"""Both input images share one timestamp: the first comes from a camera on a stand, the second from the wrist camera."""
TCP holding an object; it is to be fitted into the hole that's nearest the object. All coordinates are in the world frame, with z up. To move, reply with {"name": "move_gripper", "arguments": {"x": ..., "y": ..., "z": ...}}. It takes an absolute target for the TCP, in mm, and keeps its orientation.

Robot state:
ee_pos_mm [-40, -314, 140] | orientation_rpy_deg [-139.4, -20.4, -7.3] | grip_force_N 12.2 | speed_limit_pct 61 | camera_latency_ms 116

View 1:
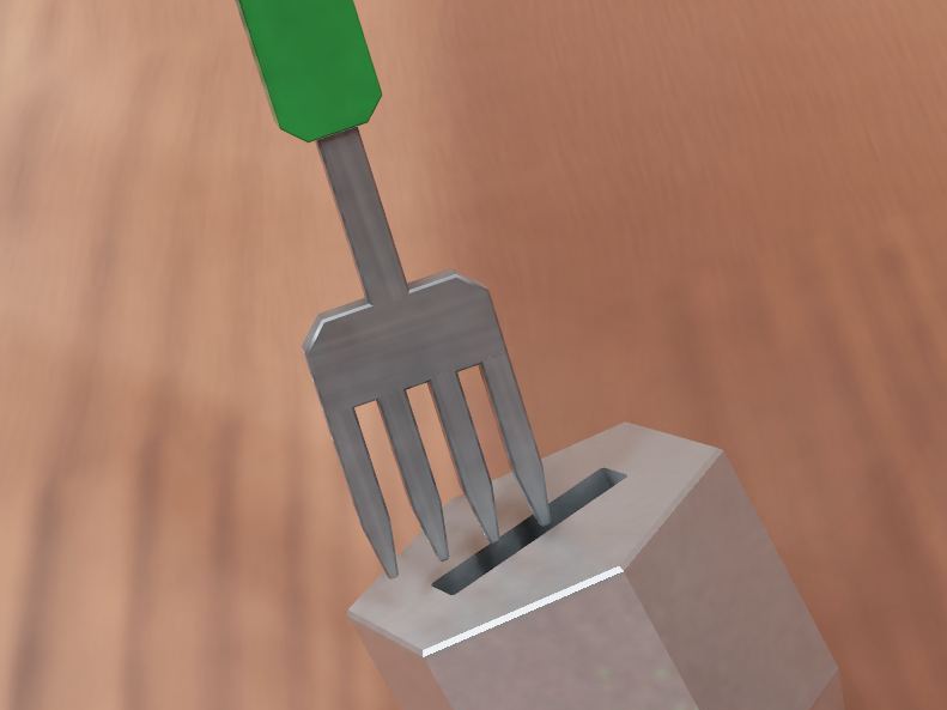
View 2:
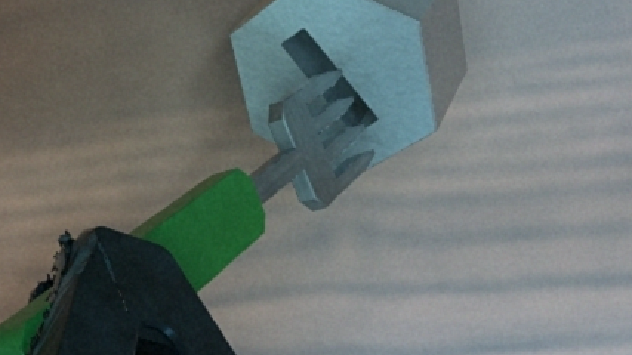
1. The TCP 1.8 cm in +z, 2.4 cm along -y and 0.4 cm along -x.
{"name": "move_gripper", "arguments": {"x": -44, "y": -338, "z": 158}}
